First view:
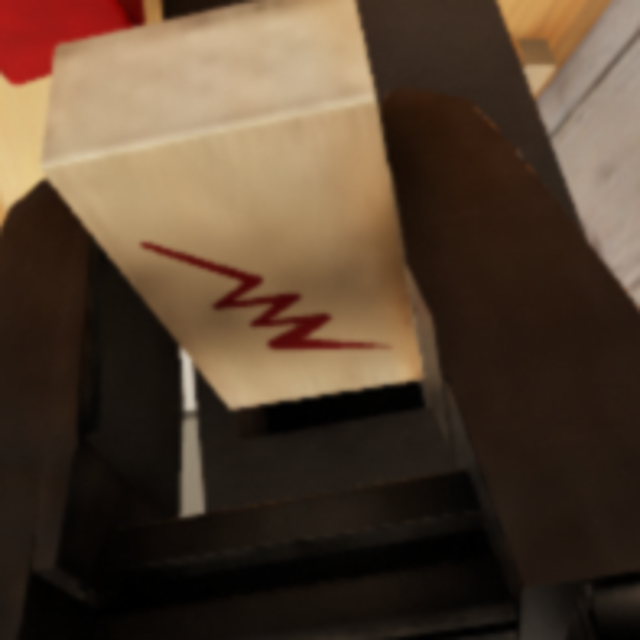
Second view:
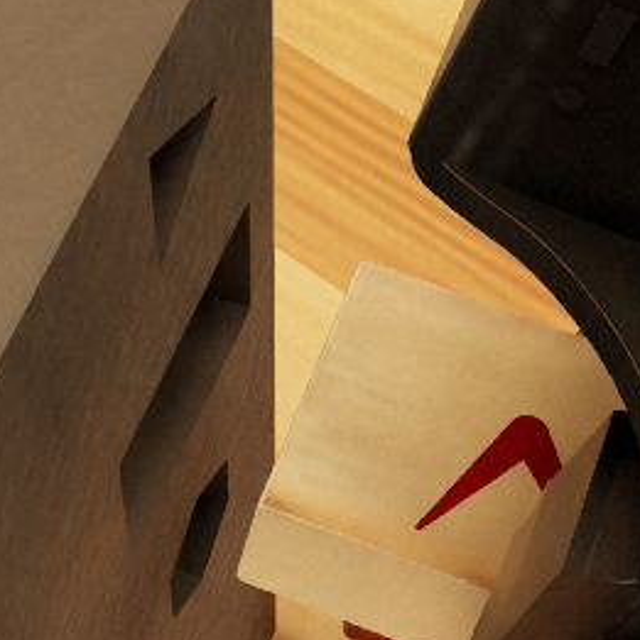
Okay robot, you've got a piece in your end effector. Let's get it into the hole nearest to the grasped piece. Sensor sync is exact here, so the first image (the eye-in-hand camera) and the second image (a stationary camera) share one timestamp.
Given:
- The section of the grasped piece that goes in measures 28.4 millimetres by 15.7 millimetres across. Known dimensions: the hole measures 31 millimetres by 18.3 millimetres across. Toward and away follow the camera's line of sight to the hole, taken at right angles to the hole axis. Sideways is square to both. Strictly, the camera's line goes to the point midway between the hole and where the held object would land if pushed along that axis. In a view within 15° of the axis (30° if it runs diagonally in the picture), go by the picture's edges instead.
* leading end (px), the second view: (295, 417)
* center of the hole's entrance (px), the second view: (189, 381)
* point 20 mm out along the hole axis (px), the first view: (310, 329)
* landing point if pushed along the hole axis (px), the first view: (327, 366)
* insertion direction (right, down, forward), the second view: [-0.89, -0.31, 0.32]
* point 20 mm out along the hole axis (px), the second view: (393, 447)
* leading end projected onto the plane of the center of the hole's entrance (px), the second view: (188, 383)
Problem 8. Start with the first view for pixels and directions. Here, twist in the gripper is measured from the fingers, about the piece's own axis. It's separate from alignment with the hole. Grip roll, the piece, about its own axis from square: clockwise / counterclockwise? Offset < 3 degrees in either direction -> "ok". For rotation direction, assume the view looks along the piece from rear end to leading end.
ok
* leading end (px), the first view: (320, 347)
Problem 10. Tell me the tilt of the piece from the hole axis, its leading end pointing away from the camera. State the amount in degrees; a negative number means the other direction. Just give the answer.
-7
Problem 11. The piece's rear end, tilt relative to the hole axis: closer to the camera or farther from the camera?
farther
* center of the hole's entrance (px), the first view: (326, 366)
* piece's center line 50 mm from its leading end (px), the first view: (235, 144)
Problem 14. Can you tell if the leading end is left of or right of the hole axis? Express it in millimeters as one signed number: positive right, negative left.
0.2
